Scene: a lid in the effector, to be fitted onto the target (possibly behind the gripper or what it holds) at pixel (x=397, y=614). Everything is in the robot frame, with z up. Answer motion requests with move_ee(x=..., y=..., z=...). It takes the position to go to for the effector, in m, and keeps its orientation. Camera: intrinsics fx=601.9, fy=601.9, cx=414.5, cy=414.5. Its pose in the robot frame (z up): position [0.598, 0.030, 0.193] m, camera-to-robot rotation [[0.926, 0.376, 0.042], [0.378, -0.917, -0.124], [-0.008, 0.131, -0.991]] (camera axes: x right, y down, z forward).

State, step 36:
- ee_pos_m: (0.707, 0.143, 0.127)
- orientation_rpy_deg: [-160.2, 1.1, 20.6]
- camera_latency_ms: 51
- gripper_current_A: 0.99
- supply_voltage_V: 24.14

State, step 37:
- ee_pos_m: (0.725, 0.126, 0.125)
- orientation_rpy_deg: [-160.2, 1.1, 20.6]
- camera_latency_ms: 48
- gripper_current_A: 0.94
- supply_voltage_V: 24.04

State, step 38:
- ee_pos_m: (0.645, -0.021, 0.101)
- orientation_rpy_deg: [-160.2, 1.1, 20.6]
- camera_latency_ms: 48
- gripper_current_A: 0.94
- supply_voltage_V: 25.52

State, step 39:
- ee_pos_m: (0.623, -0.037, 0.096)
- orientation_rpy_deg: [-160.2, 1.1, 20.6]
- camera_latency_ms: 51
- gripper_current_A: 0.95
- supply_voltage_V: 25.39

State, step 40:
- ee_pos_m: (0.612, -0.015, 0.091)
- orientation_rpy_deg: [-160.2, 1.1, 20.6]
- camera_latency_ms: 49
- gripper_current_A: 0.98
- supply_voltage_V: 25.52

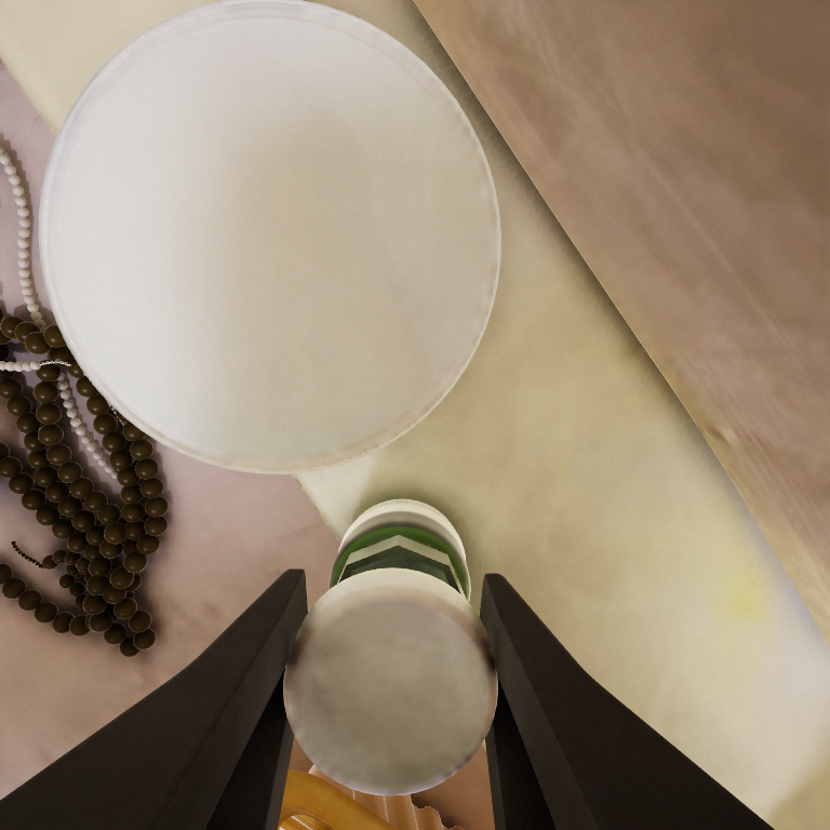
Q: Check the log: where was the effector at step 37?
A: (0.725, 0.126, 0.125)
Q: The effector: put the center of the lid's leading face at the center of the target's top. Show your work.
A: Now at (0.612, -0.015, 0.091)
Move by (0.000, 0.000, -0.018)
x: 0.612 + 0.000 = 0.612
y: -0.015 + 0.000 = -0.015
z: 0.091 - 0.018 = 0.073
Answer: move_ee(x=0.612, y=-0.015, z=0.073)
